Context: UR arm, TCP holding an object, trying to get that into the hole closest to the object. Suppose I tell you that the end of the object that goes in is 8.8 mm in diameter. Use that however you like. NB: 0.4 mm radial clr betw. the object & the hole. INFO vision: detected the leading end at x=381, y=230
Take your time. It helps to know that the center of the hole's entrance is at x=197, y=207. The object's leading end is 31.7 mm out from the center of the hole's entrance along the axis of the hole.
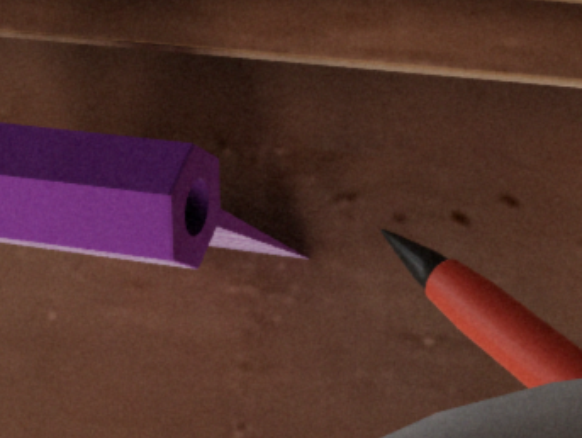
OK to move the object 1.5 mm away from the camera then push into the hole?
Not yet. That move goes the wrong way. Swing the object's tail end 27° up in the image and 21° away from the camera, pivoting on its leading end. Move the object 1.5 mm toward the camera. Then guide it straight in.
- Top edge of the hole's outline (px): x=201, y=178
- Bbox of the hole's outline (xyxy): [184, 178, 208, 236]
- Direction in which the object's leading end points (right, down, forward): [-0.66, -0.47, 0.59]
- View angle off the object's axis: 59°
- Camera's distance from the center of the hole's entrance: 20.4 cm
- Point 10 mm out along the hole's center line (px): x=252, y=214
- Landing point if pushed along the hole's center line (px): x=200, y=208
